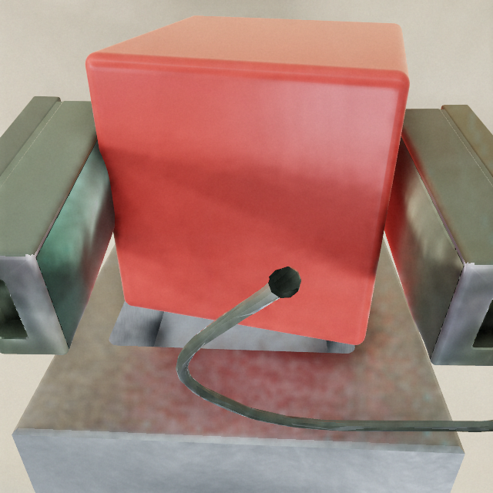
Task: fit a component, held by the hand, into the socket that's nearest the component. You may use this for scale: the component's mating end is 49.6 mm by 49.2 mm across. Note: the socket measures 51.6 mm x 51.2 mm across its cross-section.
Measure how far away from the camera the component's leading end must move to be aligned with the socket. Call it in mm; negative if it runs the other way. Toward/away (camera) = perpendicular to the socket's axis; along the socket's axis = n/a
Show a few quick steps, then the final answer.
Leading end at (263, 261), socket at (237, 276)
Gap along the axis ≈ 6.0 mm
Pushed straight in, it lands at (262, 281)
Its miss has a component of 5.1 px nearer to the camera
Scale that way ≈ 2.36 px/mm
Offset = 5.1 / 2.36 = 2.2 mm
=> 2.2
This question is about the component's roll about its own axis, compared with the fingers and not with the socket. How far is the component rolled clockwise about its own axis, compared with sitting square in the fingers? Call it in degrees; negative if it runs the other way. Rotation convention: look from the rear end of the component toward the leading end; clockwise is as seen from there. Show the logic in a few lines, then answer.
Across its leading end, its midline runs from (167, 247) to (368, 276)
Square in the fingers, that would run from (161, 260) to (366, 262)
So it's rolled about 13° clockwise
=> 13
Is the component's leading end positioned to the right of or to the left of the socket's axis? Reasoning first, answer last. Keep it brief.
Leading end at (263, 261), socket at (237, 276)
Gap along the axis ≈ 6.0 mm
Pushed straight in, it lands at (262, 281)
Its miss has a component of 25.2 px to the right
Scale that way ≈ 4.03 px/mm
Offset = 25.2 / 4.03 = 6.3 mm
=> Right
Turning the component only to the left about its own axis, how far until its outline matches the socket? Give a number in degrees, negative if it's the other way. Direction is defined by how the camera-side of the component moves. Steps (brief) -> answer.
Across its leading end, its midline runs from (167, 247) to (368, 276)
Matched to the socket, that would run from (161, 258) to (366, 264)
So it's rolled about 11° to the left
=> -11
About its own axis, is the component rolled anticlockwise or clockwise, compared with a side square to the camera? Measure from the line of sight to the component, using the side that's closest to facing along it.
Clockwise
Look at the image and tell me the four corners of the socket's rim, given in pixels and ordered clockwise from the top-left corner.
(157, 223), (330, 227), (356, 353), (105, 345)
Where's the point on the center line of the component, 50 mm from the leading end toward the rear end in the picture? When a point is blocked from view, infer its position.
(268, 35)
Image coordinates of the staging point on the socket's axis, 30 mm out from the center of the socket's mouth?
(236, 163)
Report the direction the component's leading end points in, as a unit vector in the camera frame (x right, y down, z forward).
[0.00, 0.85, 0.53]
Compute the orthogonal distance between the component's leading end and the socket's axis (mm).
6.6 mm
